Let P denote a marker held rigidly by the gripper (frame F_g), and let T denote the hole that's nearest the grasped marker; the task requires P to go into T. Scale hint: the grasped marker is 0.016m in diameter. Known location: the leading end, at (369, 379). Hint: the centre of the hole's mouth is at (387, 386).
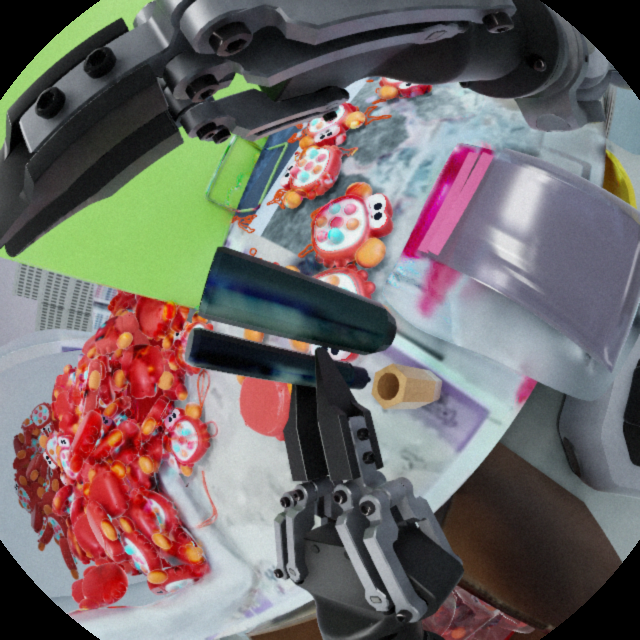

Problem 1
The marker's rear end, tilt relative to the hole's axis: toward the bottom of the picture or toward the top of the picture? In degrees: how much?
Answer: 1 degree up
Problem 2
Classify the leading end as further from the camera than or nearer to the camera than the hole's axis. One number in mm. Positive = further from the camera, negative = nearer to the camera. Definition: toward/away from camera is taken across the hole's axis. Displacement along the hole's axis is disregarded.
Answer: -4.6
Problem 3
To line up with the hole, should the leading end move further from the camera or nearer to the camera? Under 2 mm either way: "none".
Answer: Further
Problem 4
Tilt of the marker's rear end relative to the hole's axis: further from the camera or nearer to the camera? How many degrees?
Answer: 1 degree nearer
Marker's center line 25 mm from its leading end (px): (338, 375)
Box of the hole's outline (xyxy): [377, 372, 399, 400]
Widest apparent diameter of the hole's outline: 28 px
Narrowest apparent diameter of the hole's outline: 22 px
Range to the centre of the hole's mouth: 17.9 cm
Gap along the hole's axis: 23.9 mm
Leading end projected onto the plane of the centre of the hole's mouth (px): (394, 382)
